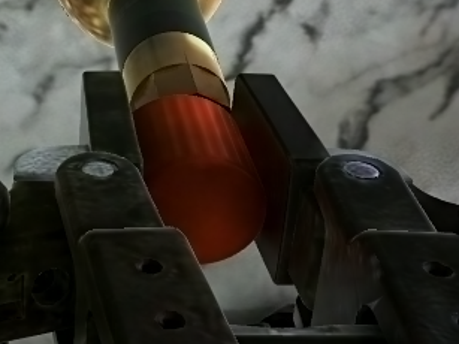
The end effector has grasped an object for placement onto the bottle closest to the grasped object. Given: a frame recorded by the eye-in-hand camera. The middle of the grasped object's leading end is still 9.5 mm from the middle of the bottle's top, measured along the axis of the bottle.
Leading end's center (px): (177,147)
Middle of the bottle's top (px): (188,135)
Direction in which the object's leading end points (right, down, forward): [-0.04, -0.53, 0.85]
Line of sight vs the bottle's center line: 34°
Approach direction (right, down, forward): [-0.02, -0.49, 0.87]
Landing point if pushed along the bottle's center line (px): (170,119)
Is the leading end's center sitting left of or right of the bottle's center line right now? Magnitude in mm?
2.5 mm left
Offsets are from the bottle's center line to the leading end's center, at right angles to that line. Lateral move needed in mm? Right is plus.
2.5 mm
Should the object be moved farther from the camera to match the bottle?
Yes
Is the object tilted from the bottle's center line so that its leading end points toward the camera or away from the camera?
Toward
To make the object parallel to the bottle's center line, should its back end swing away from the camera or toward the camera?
Toward
